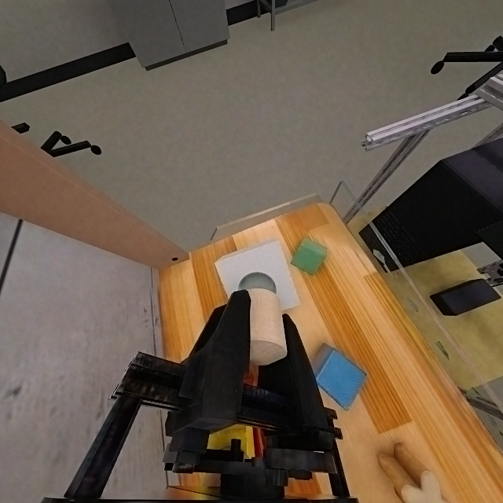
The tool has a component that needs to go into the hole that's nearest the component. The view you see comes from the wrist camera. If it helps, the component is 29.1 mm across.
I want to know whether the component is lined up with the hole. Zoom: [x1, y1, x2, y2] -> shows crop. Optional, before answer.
[210, 260, 330, 380]
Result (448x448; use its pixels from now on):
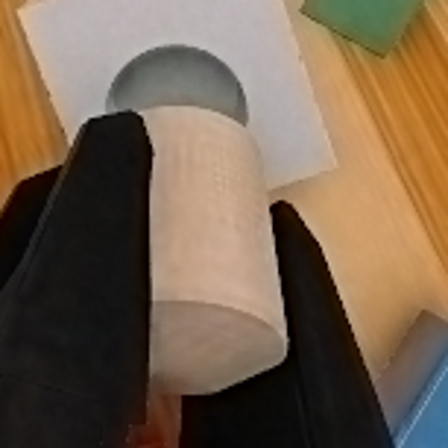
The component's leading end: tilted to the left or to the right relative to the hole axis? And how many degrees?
Right, 2°
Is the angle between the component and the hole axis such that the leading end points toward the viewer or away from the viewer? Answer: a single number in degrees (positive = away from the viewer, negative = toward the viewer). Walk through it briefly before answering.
If it were straight, the component would be seen about 26° from end-on
It's seen about 53° from end-on
Its tail end leans 53 - 26 = 27° away from the viewer, so its leading end points toward the viewer
Answer: -27
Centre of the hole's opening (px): x=176, y=115
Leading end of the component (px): x=177, y=160
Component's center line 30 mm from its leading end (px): x=178, y=352
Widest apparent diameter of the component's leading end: 167 px
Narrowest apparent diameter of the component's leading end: 106 px
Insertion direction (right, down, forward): [0.02, -0.13, 0.99]
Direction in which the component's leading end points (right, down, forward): [0.03, -0.58, 0.81]
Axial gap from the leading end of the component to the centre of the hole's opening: 20.2 mm
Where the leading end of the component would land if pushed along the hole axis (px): x=175, y=116
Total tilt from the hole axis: 28°
